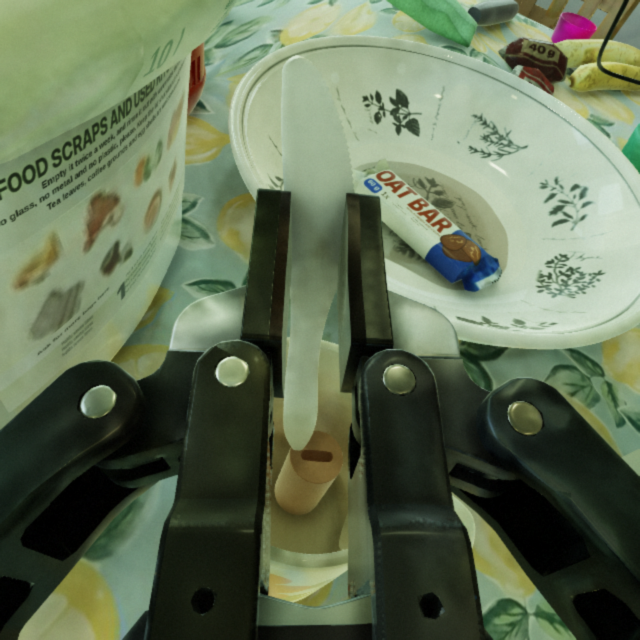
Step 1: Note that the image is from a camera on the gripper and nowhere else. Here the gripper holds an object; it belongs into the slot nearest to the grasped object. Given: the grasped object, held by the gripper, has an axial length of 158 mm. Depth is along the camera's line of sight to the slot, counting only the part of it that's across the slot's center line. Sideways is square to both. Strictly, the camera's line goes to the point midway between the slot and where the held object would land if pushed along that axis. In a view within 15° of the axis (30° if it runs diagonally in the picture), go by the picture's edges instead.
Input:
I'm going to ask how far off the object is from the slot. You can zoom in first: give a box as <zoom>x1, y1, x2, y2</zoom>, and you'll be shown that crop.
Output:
<zoom>230, 390, 360, 520</zoom>
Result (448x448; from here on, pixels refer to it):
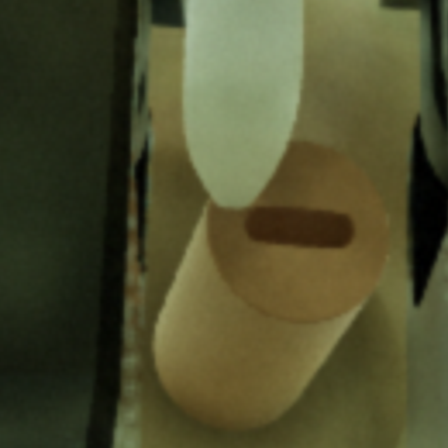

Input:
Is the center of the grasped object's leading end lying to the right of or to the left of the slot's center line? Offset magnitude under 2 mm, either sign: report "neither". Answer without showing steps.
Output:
left

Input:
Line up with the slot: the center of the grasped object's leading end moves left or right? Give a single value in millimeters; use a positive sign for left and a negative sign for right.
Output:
-8.5

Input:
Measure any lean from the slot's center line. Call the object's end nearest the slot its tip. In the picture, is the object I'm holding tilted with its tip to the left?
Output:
No

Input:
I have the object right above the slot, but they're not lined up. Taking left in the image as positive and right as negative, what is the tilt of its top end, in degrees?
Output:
8°
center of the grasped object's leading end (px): (233, 203)
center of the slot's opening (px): (299, 227)
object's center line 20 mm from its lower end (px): (238, 131)
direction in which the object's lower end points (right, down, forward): [-0.06, 0.61, 0.79]
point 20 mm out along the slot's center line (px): (335, 162)
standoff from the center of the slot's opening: 4.4 mm
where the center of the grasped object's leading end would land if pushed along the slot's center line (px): (227, 216)
